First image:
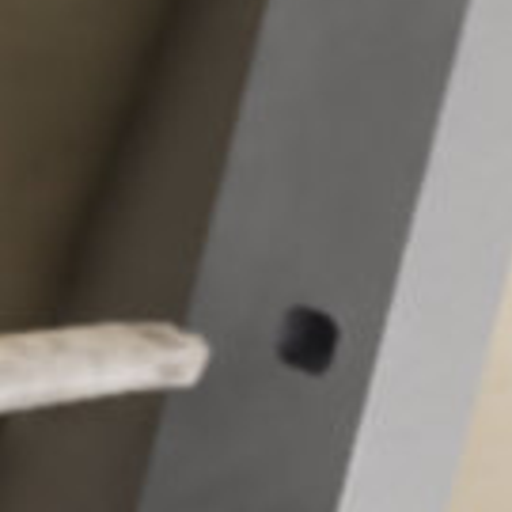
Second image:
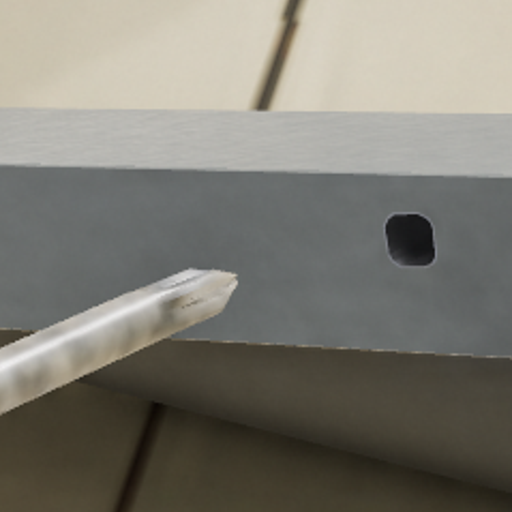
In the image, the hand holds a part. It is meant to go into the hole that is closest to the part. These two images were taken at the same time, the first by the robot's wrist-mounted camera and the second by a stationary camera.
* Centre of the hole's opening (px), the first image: [306, 340]
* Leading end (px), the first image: [202, 352]
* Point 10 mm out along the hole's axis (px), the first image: [262, 344]
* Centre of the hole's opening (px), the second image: [410, 240]
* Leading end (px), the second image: [232, 279]
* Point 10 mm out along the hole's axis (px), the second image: [363, 264]
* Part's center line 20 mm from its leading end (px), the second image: [118, 329]
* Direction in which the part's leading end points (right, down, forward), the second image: [0.51, -0.29, 0.81]
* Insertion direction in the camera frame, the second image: [0.52, -0.31, 0.80]
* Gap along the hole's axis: 31.7 mm
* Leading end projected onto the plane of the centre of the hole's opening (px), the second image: [392, 203]
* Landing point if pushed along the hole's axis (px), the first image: [349, 337]
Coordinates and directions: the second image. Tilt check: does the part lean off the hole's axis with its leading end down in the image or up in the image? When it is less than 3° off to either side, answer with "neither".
neither
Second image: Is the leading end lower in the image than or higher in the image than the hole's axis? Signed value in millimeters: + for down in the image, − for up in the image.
-4.6
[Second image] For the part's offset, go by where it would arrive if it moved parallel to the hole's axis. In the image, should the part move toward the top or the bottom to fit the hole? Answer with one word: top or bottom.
bottom
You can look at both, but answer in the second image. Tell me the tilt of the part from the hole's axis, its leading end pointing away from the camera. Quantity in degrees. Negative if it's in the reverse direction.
1
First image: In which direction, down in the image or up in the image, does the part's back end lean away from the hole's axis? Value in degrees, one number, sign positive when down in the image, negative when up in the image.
1
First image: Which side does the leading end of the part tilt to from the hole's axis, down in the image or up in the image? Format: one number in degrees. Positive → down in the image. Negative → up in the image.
-1
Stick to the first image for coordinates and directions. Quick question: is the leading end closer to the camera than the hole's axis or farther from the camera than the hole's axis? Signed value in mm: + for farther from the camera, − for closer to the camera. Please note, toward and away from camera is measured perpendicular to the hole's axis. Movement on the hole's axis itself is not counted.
-4.5
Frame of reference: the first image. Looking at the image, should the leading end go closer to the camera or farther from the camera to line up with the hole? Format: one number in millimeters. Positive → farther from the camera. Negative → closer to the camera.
4.5
